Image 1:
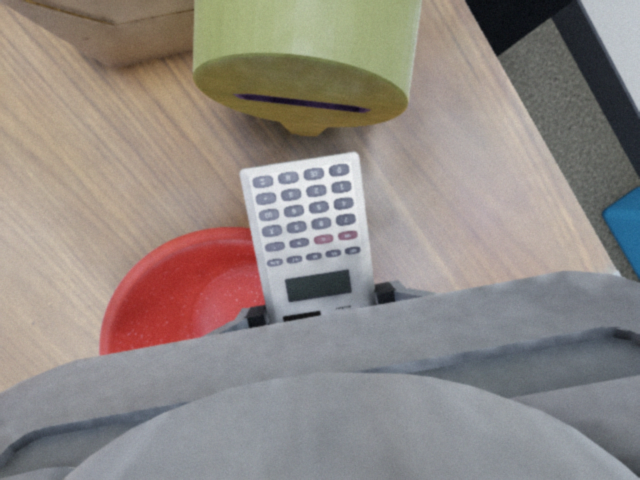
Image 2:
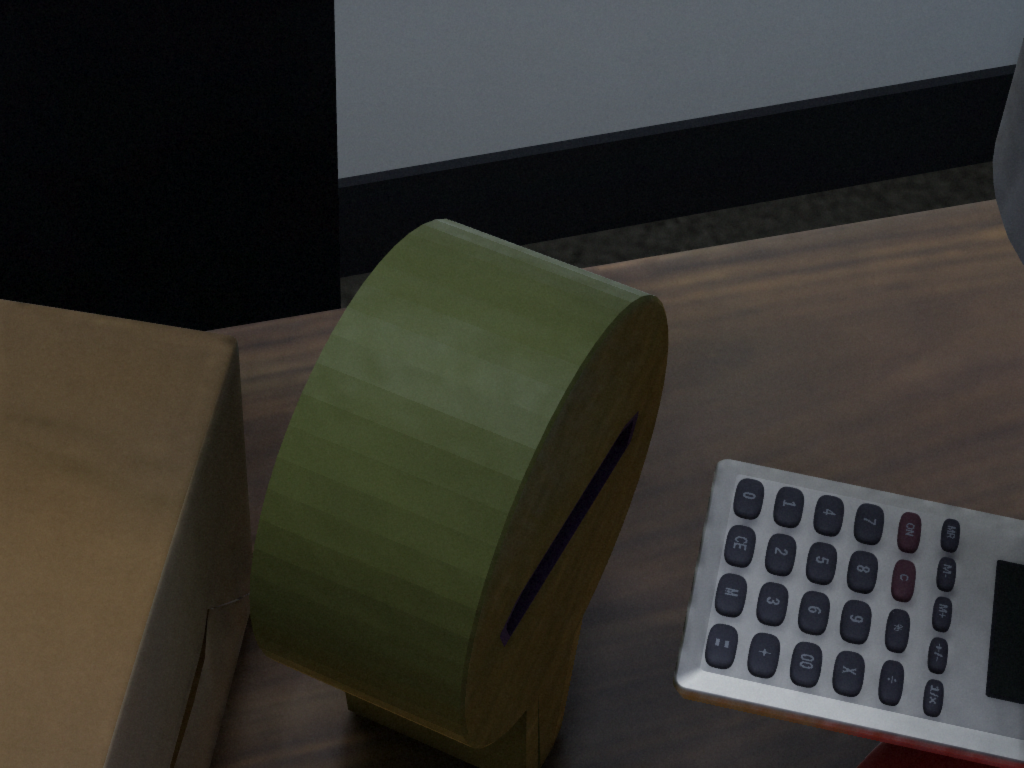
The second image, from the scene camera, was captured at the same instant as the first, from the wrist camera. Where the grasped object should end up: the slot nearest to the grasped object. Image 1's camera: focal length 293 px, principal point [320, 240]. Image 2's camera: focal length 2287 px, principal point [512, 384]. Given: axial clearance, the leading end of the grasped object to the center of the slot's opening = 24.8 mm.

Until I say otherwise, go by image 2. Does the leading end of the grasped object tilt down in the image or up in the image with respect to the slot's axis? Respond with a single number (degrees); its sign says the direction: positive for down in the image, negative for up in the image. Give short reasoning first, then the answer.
Leading end at [694, 572]
50 mm back along its center line: [963, 629]
If it were straight, that would be at [952, 677]
The difference has a component of 48.9 px up in the image
At about 5.56 px/mm, that's 48.9 / 5.56 = 8.8 mm
Its rear end leans asin(8.8 / 50) = 10° that way, so its leading end points down in the image
=> 10
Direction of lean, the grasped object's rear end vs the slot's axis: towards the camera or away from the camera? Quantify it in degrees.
Away, 10°
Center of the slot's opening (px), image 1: [303, 103]
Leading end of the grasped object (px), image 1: [298, 160]
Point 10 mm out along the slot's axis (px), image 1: [301, 126]
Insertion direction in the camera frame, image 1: [0.09, -0.98, -0.16]
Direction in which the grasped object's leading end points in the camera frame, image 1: [-0.15, -0.97, -0.19]
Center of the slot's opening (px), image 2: [572, 523]
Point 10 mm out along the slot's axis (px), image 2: [620, 543]
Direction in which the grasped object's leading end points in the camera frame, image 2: [-0.98, -0.20, 0.09]
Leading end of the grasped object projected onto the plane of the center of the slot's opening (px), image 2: [572, 523]
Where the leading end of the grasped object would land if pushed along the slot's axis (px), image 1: [303, 103]
